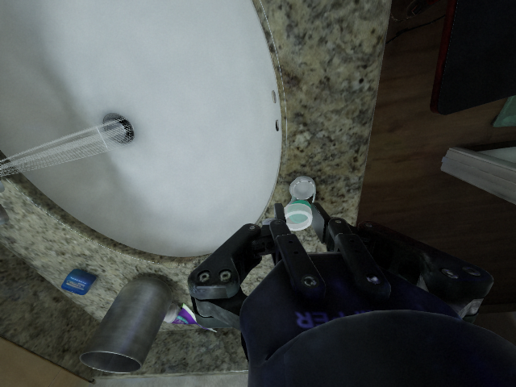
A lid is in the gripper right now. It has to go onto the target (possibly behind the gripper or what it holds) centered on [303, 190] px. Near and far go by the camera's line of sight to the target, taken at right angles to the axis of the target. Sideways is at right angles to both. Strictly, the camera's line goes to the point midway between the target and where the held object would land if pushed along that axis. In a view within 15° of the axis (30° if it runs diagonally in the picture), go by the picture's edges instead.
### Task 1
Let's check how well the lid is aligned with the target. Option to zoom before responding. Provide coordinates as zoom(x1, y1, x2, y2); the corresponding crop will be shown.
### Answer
zoom(260, 150, 360, 250)
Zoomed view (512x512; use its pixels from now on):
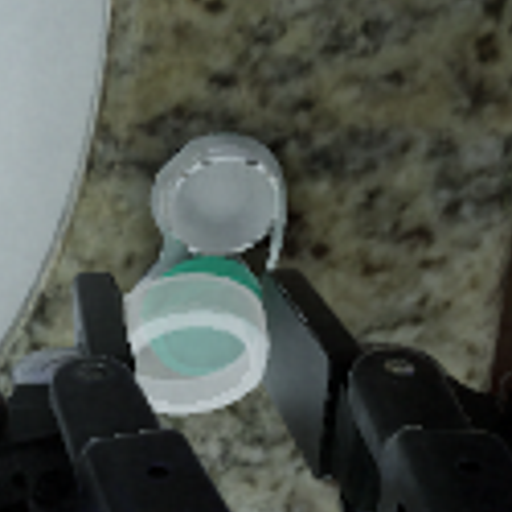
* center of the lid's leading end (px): (182, 331)
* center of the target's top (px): (222, 208)
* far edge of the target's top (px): (237, 253)
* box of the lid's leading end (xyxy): [100, 272, 265, 382]
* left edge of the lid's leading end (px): (104, 351)
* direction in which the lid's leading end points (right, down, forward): [0.00, -0.66, 0.75]
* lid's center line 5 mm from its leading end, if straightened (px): (187, 347)
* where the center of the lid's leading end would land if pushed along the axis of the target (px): (149, 216)

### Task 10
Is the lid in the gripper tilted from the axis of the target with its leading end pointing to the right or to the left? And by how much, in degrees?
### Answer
right, 3.9°

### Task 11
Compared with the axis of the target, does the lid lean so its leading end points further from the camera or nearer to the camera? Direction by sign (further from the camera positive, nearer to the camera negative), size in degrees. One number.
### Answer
-10.2

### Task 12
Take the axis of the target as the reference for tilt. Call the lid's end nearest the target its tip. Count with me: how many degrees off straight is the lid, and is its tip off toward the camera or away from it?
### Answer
10.2 degrees, toward the camera.
